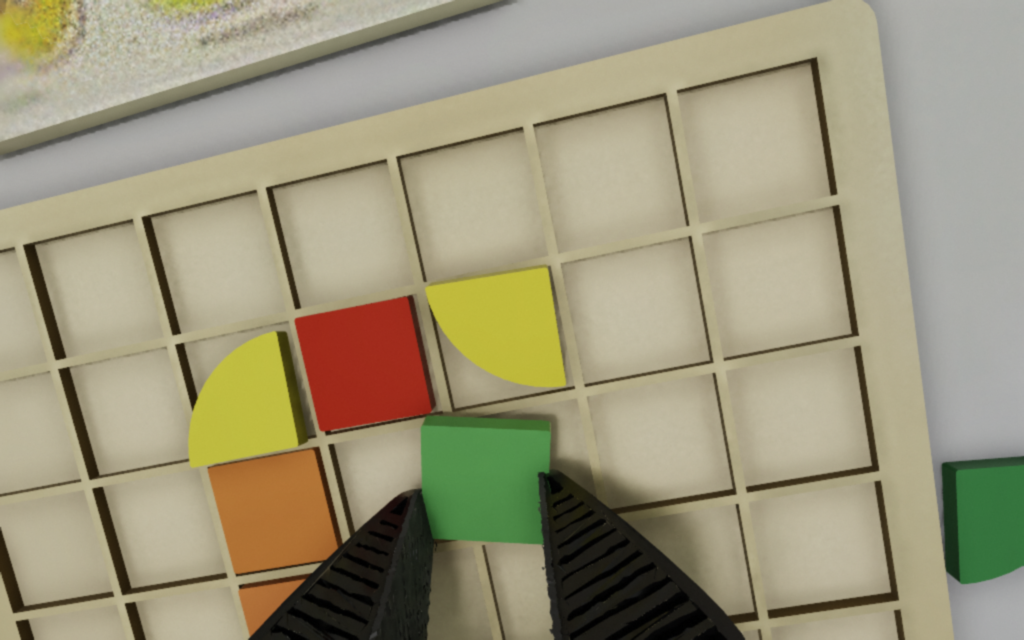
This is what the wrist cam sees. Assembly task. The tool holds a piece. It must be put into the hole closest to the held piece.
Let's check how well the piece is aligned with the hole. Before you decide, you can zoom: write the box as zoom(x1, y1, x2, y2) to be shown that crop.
zoom(230, 240, 630, 640)
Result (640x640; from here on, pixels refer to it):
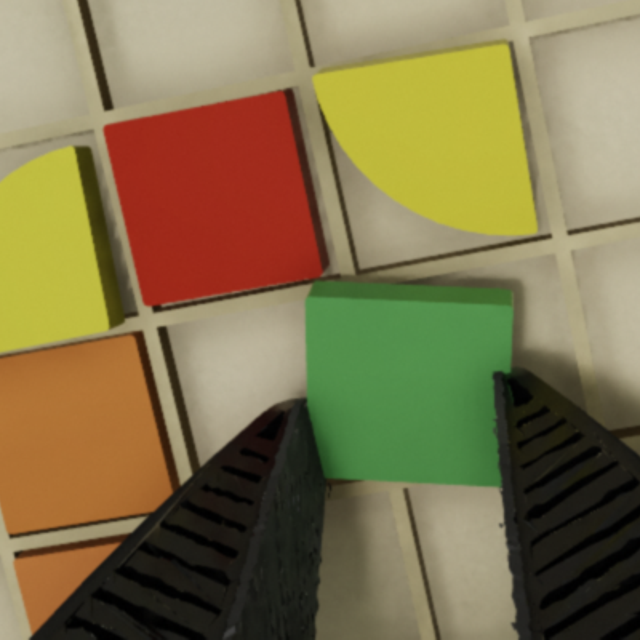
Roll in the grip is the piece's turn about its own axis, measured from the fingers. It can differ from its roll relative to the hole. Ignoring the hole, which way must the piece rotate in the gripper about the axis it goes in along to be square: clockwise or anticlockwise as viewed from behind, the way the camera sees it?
anticlockwise
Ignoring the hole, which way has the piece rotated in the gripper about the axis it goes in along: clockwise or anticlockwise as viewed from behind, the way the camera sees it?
clockwise
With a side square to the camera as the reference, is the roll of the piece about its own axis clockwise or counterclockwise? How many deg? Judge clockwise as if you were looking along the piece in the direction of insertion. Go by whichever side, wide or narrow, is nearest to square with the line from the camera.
counterclockwise, 9°
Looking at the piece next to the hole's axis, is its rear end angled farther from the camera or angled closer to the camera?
farther
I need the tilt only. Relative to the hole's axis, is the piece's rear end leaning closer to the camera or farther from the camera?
farther
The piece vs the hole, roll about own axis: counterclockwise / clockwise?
clockwise
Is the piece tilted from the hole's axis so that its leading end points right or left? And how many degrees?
left, 3°
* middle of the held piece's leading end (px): [411, 375]
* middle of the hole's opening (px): [475, 366]
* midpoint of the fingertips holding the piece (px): [408, 396]
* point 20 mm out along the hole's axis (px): [466, 426]
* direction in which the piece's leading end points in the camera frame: [0.06, -0.26, 0.96]
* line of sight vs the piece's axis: 30°
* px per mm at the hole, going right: 7.1
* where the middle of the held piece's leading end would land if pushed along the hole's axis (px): [416, 358]
